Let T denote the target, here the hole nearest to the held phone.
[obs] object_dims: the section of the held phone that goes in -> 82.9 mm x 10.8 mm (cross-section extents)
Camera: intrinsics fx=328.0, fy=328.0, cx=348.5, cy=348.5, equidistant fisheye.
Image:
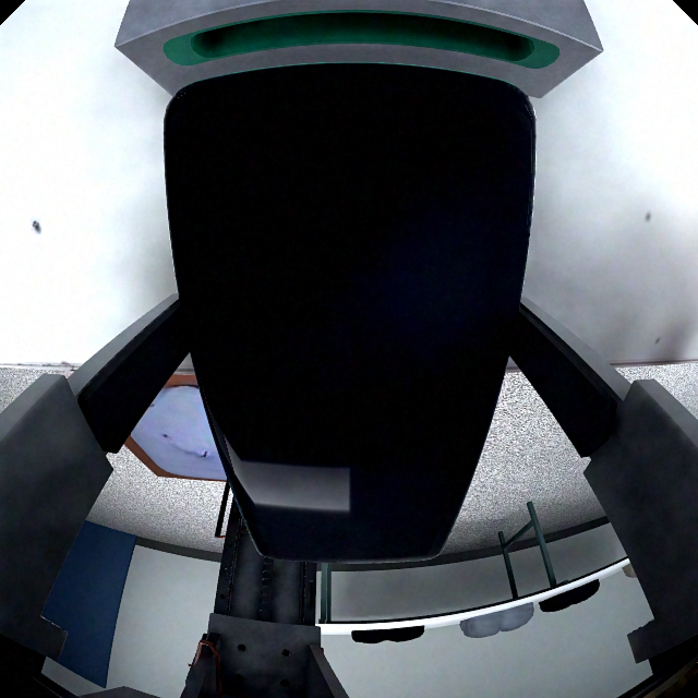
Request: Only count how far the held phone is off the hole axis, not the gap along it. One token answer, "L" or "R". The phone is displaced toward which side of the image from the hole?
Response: L
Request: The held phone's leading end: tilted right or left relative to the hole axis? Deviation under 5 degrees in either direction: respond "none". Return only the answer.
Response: none
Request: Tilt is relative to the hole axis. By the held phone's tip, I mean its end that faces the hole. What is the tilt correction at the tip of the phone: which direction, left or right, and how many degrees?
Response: Left, 1.7°
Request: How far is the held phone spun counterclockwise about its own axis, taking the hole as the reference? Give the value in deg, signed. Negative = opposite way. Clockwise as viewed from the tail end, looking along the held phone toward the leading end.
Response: +0.9
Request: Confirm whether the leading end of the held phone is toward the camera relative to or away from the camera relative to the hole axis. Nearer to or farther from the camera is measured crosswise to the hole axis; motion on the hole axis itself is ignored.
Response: Toward
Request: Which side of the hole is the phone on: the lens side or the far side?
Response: the lens side
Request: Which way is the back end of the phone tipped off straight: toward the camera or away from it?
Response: The back end is tipped away from the camera.
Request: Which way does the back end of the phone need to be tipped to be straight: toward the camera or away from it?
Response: The back end needs to be tipped toward the camera.
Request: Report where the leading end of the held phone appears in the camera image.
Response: (349, 64)
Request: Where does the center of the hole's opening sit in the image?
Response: (366, 27)
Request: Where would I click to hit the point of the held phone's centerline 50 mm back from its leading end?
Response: (349, 285)
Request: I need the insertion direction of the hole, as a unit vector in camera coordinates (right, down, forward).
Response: [-0.02, -0.97, -0.24]
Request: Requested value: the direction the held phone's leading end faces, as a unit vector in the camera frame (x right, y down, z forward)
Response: [0.00, -0.89, -0.45]
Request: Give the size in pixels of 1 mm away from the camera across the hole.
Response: 2.5
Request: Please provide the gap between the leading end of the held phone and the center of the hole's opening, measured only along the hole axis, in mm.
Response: 14.1 mm
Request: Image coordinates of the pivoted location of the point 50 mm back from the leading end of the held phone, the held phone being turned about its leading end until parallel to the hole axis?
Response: (354, 295)
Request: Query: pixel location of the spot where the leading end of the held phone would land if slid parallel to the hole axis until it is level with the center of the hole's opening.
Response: (348, 20)
